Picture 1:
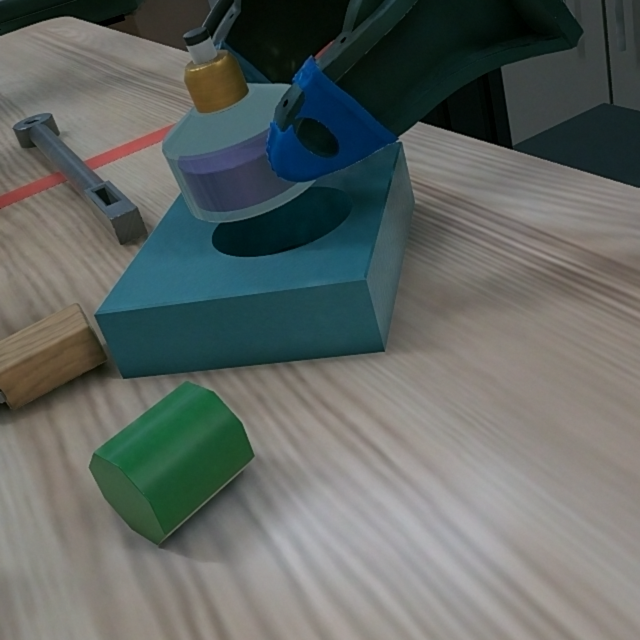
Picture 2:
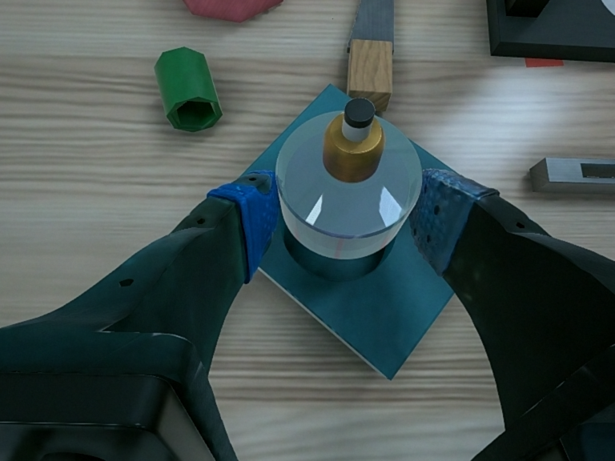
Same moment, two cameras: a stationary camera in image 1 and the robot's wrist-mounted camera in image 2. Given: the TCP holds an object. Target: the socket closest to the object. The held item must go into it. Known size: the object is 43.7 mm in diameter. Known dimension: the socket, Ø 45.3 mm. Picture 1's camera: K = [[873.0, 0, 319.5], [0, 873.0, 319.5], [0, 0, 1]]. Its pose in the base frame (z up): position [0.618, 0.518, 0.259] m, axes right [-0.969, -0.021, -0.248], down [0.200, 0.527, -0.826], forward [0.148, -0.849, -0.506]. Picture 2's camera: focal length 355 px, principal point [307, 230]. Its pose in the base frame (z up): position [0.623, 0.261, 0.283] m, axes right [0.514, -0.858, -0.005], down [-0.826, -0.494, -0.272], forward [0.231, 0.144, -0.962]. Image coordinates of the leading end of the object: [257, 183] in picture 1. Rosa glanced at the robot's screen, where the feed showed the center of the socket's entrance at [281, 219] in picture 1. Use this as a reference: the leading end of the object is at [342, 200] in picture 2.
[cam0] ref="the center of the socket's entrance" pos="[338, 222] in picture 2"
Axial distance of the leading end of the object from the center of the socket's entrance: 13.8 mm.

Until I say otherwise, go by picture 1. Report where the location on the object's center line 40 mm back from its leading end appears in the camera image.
[205, 59]

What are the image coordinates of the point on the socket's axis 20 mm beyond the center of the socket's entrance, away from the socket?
[263, 160]

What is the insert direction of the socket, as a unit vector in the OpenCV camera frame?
[0.25, 0.83, 0.51]

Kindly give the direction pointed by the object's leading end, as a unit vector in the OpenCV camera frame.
[0.32, 0.78, 0.54]

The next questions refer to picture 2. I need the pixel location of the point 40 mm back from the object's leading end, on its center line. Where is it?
[355, 130]

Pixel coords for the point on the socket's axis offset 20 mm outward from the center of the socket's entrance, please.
[343, 204]

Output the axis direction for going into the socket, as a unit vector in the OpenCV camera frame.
[0.00, 0.27, 0.96]

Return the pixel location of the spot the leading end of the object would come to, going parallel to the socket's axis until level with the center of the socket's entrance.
[339, 213]

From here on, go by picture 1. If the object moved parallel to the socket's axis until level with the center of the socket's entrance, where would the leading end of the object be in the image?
[270, 224]

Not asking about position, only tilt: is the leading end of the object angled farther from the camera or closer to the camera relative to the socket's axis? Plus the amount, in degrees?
farther, 2°

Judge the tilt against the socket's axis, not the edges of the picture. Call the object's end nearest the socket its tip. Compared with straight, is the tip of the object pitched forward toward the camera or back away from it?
The tip is pitched back away from the camera.

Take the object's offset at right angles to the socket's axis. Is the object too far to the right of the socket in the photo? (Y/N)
N

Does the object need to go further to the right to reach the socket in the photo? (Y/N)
Y

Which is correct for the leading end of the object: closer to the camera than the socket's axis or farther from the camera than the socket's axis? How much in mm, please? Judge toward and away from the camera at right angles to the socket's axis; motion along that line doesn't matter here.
closer, 0.8 mm

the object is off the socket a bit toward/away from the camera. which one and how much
toward, 0.8 mm

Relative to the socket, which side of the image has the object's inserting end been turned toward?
Right

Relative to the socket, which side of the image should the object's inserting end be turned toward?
Left
